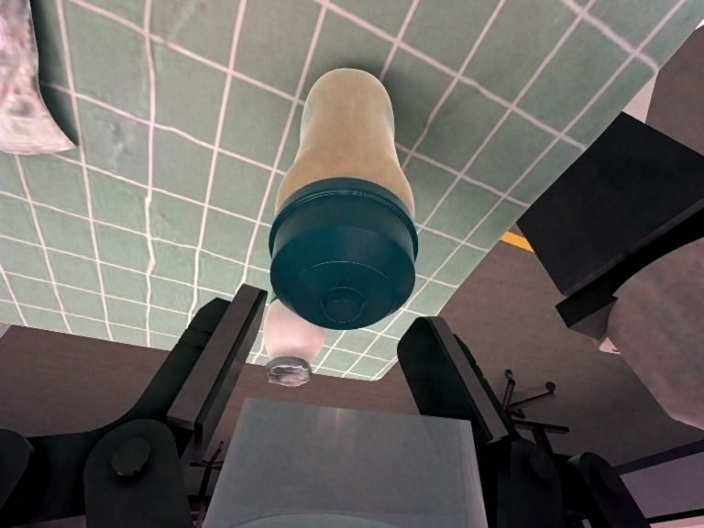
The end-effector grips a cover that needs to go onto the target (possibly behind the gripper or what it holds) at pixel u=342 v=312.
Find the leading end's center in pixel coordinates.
(355, 409)
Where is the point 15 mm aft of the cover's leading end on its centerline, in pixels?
(349, 490)
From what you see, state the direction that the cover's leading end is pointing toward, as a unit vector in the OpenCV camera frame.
[0.09, -0.90, 0.42]
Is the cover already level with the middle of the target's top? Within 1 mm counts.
no
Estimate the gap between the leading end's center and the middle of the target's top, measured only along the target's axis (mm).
24.7
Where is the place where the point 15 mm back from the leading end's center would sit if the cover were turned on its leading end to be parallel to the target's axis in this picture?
(357, 490)
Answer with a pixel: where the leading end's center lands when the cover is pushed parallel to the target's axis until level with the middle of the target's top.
(354, 318)
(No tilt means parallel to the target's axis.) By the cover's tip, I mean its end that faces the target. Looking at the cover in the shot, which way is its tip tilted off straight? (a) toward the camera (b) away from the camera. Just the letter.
a
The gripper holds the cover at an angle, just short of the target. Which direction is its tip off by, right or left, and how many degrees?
Right, 5.6 degrees
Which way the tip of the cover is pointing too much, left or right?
It points too much to the right.
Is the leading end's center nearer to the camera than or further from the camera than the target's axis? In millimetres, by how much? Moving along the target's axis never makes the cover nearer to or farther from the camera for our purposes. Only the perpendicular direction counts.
2.5 mm further
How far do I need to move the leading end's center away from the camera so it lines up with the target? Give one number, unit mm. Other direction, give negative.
-2.5
